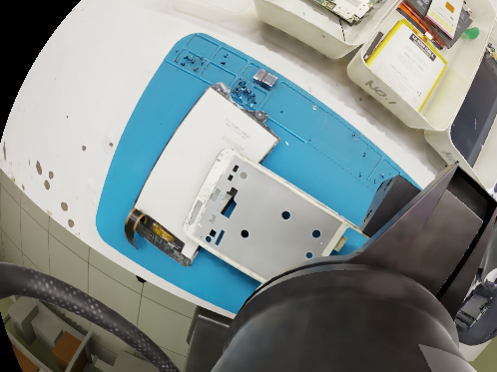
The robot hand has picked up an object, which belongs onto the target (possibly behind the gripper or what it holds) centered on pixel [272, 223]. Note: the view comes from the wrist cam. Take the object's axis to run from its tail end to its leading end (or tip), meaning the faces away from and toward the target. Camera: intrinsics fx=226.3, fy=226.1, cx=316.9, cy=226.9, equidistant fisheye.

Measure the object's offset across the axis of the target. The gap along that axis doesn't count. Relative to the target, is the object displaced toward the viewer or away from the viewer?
Away from the viewer
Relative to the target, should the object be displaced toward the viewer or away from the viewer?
Toward the viewer
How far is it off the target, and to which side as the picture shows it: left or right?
7.1 mm to the right
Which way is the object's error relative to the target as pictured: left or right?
Right
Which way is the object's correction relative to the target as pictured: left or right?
Left
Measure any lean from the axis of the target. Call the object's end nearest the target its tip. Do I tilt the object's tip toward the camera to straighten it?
Yes.
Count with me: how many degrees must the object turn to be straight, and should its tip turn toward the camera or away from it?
8 degrees, toward the camera.
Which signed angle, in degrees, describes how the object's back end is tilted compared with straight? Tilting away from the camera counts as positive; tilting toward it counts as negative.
-8°
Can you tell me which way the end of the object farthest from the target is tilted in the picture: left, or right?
Left
